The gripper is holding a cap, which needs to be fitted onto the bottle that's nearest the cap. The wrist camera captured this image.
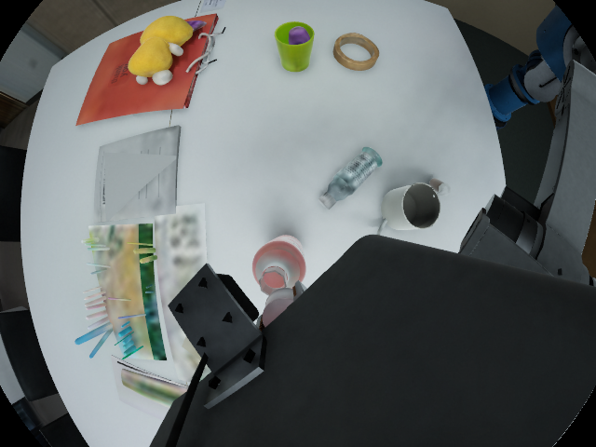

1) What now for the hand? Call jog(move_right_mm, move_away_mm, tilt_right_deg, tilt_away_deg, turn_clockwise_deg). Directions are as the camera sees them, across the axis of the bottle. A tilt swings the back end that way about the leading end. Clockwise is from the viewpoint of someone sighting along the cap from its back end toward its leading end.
jog(-15.5, -7.2, 0, 1, 0)
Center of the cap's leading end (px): (286, 308)
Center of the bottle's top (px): (272, 283)
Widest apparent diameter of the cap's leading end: 43 px
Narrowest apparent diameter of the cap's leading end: 39 px
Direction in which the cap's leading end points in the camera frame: [0.00, 0.02, 1.00]
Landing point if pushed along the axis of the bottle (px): (287, 295)
